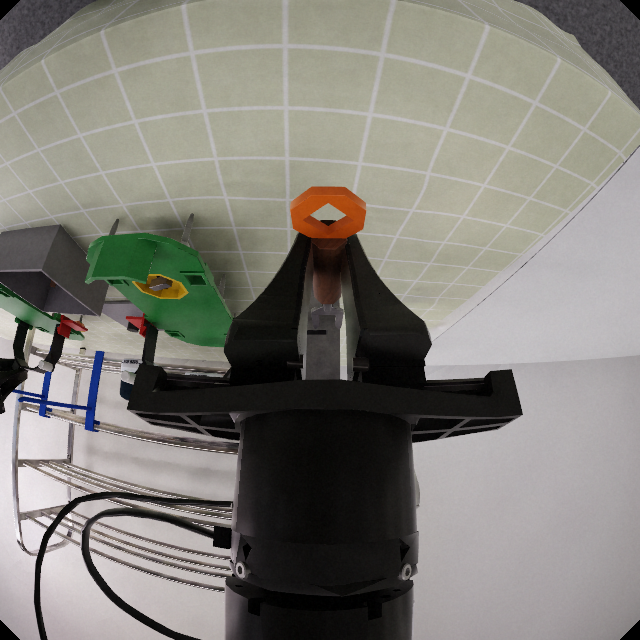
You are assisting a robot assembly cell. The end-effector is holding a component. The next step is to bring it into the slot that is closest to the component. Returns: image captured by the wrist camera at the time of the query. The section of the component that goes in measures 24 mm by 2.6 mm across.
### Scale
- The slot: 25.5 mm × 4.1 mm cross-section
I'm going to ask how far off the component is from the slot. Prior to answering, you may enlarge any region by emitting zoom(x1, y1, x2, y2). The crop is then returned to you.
zoom(270, 260, 390, 380)
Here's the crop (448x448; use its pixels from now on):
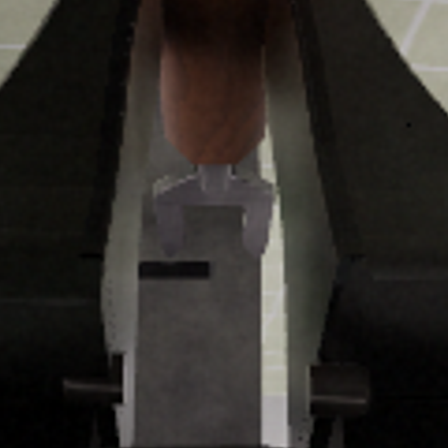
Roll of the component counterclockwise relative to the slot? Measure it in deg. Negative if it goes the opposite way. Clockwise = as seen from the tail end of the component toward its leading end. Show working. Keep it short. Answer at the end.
Across its leading end, its midline runs from (165, 253) to (262, 254)
Matched to the slot, that would run from (165, 253) to (262, 254)
So it's rolled about 0°
Answer: 0
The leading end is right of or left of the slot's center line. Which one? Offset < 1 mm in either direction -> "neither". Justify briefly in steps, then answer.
Leading end at (213, 254), slot at (154, 270)
Gap along the axis ≈ 1.2 mm
Pushed straight in, it lands at (213, 255)
Its miss has a component of 60.6 px right
Scale that way ≈ 4.34 px/mm
Offset = 60.6 / 4.34 = 14.0 mm
Answer: right
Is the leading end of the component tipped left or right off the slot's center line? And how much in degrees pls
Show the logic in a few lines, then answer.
Leading end at (213, 254)
50 mm back along its center line: (214, 171)
If it were straight, that would be at (208, 168)
The difference has a component of 5.2 px right
At about 5.3 px/mm, that's 5.2 / 5.3 = 1.0 mm
Its tail end leans asin(1.0 / 50) = 1° that way, so its leading end points left
Answer: 1 degree left
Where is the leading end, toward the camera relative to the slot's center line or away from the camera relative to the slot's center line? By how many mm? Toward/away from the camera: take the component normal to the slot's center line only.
1.5 mm away
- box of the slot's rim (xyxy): [99, 261, 209, 278]
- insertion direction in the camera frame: [0.04, 0.35, 0.94]
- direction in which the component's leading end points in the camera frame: [0.02, 0.33, 0.94]
